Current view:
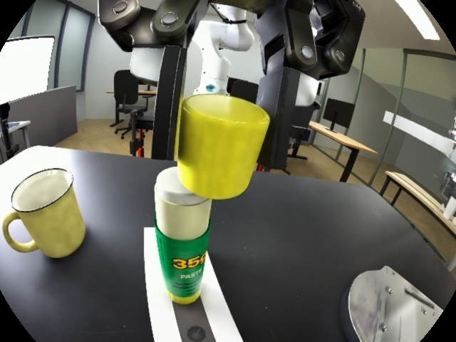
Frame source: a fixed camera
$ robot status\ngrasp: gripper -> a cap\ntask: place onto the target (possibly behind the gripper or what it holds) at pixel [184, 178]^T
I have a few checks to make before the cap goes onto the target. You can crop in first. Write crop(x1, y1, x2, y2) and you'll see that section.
crop(150, 50, 340, 240)
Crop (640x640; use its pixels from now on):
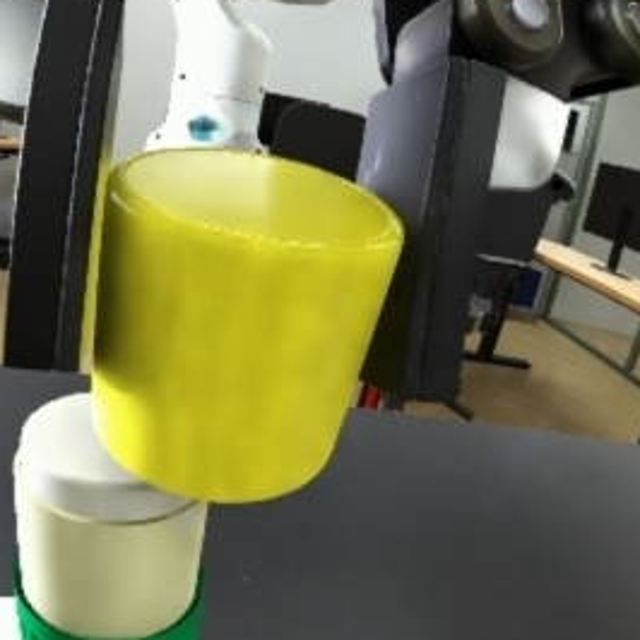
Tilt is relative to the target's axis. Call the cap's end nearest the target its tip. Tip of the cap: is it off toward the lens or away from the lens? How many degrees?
Away from the lens, 12°
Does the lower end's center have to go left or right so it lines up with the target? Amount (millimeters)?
Left, 12 mm
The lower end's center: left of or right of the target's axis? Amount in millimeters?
Right, 12 mm
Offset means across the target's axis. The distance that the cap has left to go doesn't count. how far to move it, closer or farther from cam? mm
farther, 2 mm
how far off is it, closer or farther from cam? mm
closer, 2 mm
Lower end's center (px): (214, 411)
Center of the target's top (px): (115, 431)
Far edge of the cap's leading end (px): (215, 345)
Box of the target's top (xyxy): [20, 389, 209, 486]
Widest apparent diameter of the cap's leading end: 244 px
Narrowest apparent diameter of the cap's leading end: 156 px
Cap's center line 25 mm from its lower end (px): (252, 223)
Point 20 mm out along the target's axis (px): (127, 283)
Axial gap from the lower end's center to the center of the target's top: 6 mm
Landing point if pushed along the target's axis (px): (208, 451)
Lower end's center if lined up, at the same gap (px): (118, 392)
